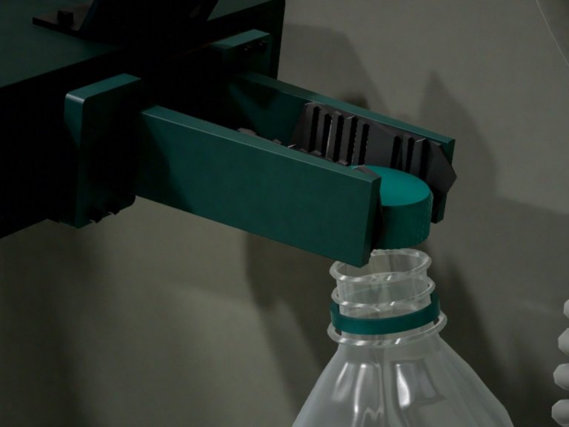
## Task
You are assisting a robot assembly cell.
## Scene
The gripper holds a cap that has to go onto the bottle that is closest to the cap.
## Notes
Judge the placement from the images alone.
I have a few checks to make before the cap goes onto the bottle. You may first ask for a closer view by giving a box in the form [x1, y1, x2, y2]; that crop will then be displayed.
[290, 150, 470, 330]
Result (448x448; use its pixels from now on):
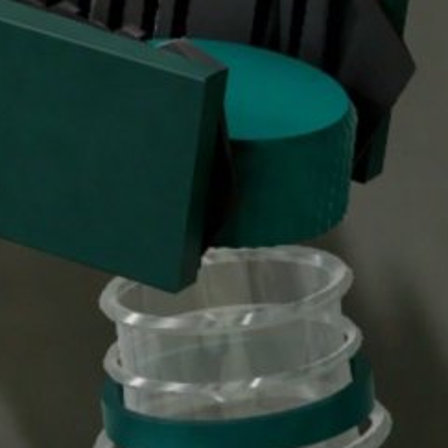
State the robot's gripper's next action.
Tilt the cap's tail end 12.1 deg to the left and 7.1 deg away from the viewer, pivoting on its bottom. Move the cap 1.4 mm to the right and 1.2 mm toward the viewer. Then guide it straight on.
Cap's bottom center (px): (201, 189)
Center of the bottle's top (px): (224, 280)
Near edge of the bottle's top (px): (229, 318)
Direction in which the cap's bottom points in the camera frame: [-0.09, 0.92, 0.38]
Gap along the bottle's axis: 10.2 mm
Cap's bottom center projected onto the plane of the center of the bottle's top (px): (211, 278)
